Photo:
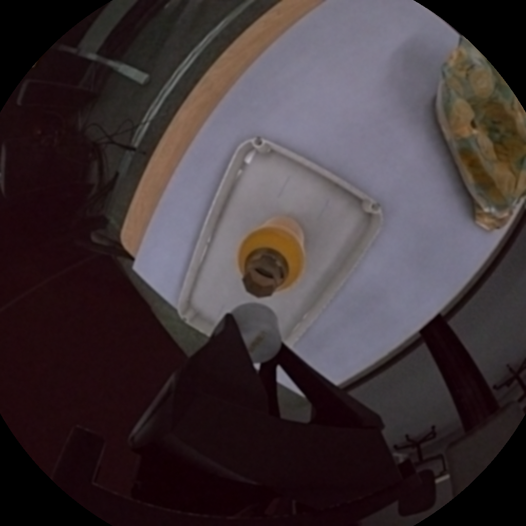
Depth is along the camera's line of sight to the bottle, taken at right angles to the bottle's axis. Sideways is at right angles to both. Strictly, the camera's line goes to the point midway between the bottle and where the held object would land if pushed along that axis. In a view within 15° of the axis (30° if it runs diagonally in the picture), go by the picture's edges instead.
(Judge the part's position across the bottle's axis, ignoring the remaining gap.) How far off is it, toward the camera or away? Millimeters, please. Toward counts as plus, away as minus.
-11 mm
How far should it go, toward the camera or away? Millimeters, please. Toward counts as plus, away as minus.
+11 mm
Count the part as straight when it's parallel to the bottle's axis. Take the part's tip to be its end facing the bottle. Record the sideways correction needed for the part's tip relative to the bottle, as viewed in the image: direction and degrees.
Right, 15°
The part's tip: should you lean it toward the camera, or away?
toward
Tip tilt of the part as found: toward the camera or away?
As found, the tip is tilted 8° away from the camera.
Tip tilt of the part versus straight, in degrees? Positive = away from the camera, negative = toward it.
+8°
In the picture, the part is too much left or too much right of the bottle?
Too much right
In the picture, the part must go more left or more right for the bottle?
More left
